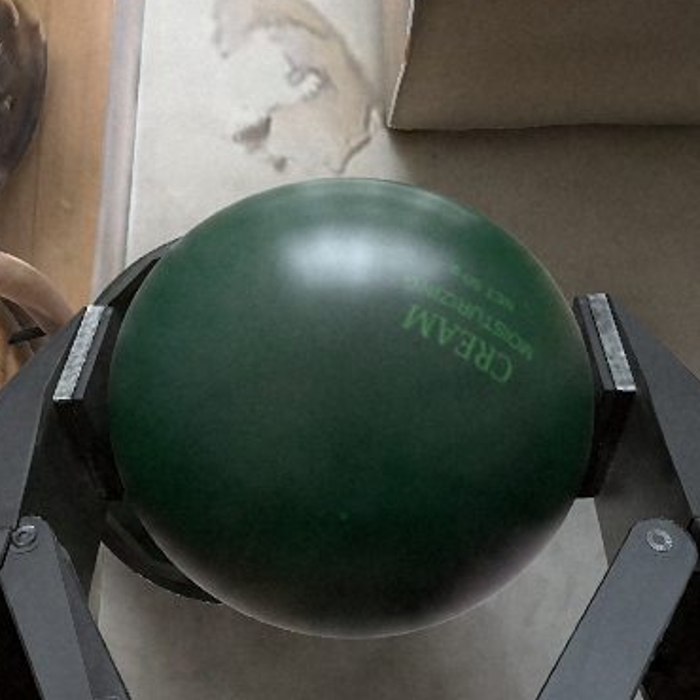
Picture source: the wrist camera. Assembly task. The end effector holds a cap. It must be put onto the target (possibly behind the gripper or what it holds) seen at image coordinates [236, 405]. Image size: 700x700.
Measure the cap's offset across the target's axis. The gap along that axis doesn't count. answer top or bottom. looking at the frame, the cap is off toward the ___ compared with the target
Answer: bottom
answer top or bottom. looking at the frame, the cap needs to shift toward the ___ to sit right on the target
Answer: top
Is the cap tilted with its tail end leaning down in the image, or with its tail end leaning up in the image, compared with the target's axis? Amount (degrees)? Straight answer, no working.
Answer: 31 deg down
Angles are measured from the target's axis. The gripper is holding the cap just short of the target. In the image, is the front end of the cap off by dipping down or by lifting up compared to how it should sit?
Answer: up
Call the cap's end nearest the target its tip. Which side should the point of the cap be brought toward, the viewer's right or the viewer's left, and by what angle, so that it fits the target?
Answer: The viewer's left, 2°
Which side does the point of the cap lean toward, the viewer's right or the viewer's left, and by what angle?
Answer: The viewer's right, 2°
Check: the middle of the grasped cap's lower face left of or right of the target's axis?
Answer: Right
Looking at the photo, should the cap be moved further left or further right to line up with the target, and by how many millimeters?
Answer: Further left, 20.9 mm
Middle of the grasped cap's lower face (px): (346, 406)
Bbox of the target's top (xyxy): [59, 231, 416, 594]
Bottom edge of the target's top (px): (233, 596)
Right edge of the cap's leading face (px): (587, 409)
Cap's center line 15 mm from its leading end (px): (344, 456)
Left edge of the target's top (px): (58, 405)
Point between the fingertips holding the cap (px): (343, 319)
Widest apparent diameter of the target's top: 368 px
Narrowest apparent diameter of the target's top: 352 px
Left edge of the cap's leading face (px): (115, 404)
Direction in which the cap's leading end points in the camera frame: [0.08, -0.33, 0.94]
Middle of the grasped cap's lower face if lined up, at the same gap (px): (217, 397)
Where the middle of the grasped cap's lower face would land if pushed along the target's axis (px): (344, 413)
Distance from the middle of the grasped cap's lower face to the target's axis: 21.0 mm
